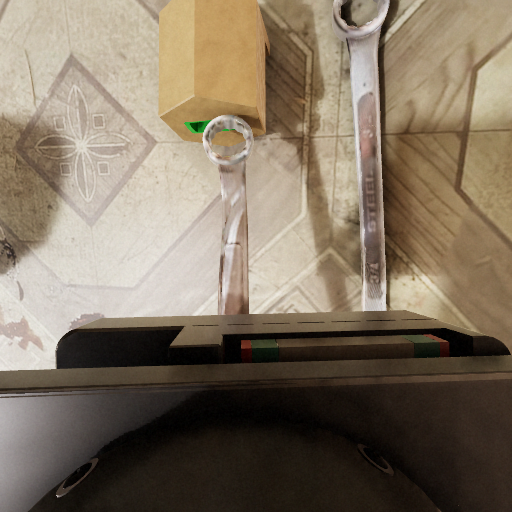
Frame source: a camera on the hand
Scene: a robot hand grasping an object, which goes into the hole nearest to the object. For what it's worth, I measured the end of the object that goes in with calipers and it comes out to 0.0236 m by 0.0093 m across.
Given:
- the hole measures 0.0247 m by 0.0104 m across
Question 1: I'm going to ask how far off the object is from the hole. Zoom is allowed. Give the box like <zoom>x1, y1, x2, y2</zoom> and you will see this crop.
<zoom>70, 60, 340, 330</zoom>
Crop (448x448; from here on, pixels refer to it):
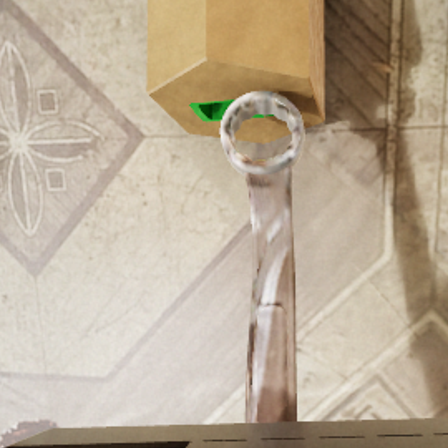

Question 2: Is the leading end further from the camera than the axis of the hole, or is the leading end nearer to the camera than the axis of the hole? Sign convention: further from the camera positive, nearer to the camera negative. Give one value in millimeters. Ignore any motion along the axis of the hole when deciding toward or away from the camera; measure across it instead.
-10

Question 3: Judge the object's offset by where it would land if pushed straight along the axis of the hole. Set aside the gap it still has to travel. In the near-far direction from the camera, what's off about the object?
It's too near the camera.

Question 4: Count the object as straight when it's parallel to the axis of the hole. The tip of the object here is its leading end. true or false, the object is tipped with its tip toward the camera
false

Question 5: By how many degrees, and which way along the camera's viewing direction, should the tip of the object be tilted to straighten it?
3.0° toward the camera

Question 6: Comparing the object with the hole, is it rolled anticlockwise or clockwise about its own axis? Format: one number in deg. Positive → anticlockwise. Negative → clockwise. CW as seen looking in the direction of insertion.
-11.9

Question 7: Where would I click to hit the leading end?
(263, 97)

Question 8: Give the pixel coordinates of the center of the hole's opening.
(240, 109)

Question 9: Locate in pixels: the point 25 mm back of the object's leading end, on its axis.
(263, 182)

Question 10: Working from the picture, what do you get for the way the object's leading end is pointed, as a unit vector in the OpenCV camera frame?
[-0.01, -1.00, 0.08]

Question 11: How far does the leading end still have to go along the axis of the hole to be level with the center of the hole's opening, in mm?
1 mm

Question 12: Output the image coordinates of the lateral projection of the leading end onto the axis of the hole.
(240, 112)

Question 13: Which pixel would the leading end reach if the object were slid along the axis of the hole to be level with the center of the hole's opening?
(263, 94)

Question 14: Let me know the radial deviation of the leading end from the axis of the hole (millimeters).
12 mm
